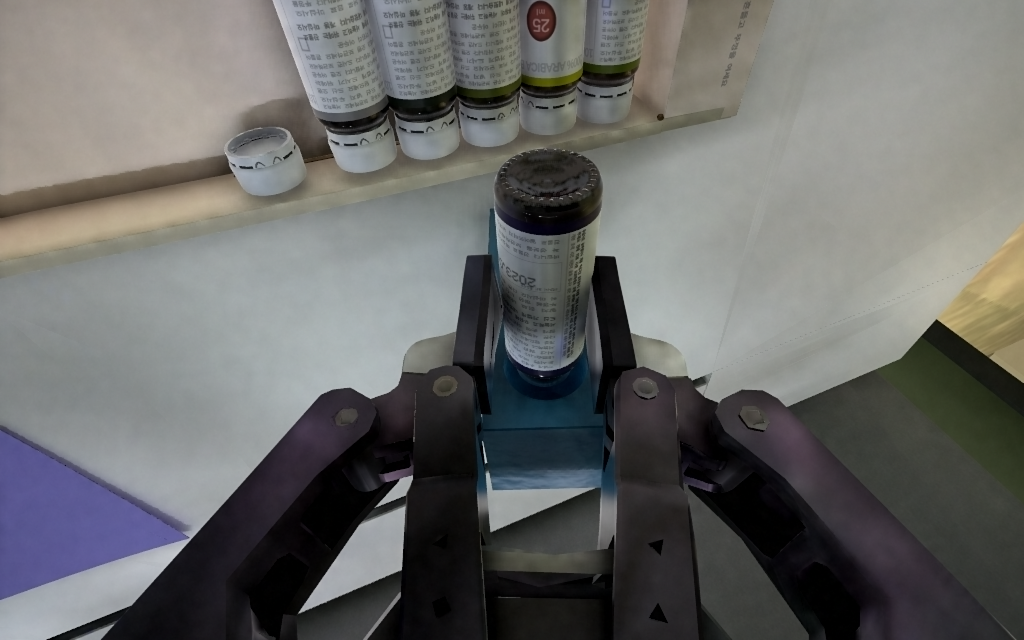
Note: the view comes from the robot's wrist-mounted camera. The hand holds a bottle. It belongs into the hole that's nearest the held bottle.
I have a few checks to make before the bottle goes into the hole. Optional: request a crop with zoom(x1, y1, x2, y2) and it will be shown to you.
zoom(390, 130, 800, 540)
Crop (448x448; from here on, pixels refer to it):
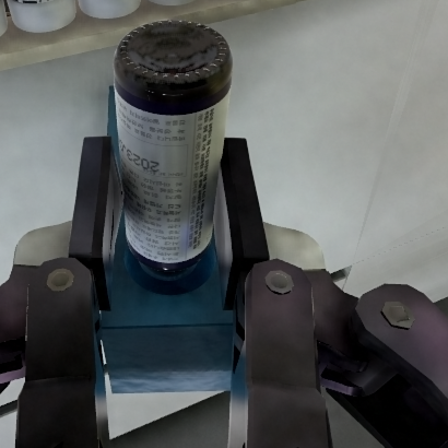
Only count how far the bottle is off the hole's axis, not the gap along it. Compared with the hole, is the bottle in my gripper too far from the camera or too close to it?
It's too close to the camera.
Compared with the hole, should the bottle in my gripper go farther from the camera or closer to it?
It should go farther from the camera.
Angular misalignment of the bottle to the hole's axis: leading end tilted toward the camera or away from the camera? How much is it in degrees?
away, 1.1 degrees
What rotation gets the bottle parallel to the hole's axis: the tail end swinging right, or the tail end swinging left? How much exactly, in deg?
left, 0.5 degrees
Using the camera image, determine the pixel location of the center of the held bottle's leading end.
(168, 254)
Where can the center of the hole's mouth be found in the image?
(169, 255)
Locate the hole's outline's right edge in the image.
(215, 256)
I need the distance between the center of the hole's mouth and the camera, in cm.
15.7 cm
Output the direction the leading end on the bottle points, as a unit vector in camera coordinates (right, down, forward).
[0.04, 0.65, 0.76]
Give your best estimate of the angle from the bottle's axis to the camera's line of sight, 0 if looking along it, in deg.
35.2 degrees
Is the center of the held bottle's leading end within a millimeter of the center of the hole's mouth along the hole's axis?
no
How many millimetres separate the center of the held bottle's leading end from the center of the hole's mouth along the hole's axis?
3 mm
